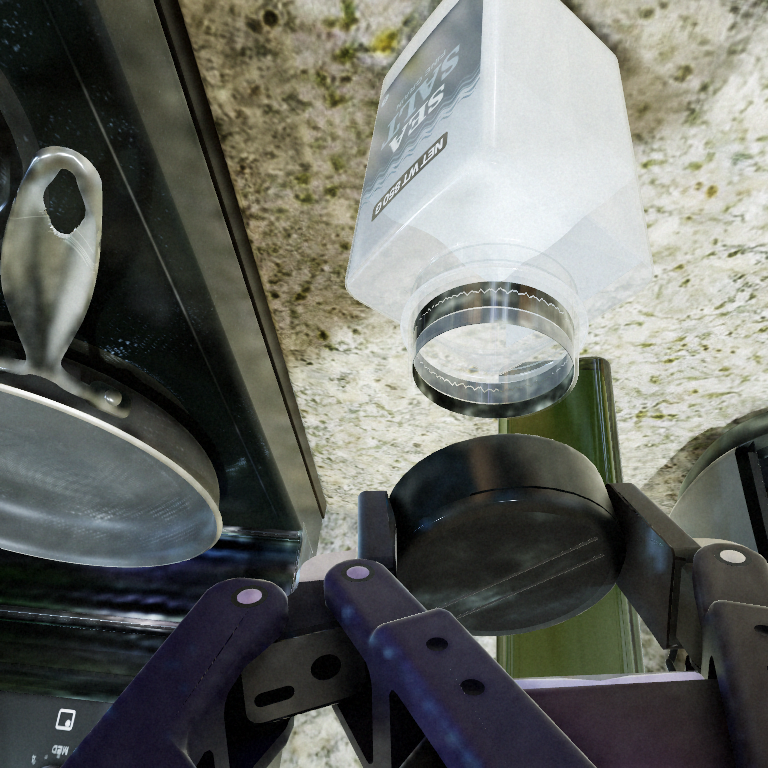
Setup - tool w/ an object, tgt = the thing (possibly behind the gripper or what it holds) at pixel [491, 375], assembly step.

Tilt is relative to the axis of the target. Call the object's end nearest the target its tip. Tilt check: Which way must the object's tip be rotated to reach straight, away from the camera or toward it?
The tip must be rotated 14° toward the camera.

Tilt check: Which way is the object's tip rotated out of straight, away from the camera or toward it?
The tip is rotated 14° away from the camera.

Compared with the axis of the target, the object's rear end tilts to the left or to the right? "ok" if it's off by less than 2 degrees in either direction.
Right

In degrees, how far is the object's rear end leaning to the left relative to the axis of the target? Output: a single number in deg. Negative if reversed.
-10

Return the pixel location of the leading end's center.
[493, 510]

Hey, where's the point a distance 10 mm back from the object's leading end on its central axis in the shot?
[500, 543]

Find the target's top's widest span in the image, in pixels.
173

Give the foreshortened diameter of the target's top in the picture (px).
101

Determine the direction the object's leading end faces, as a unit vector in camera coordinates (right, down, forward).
[-0.04, -0.64, 0.76]

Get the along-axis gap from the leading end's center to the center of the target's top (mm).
42

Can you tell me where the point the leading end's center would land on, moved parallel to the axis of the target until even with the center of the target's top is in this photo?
[495, 374]

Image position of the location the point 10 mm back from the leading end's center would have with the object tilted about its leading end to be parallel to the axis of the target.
[493, 548]
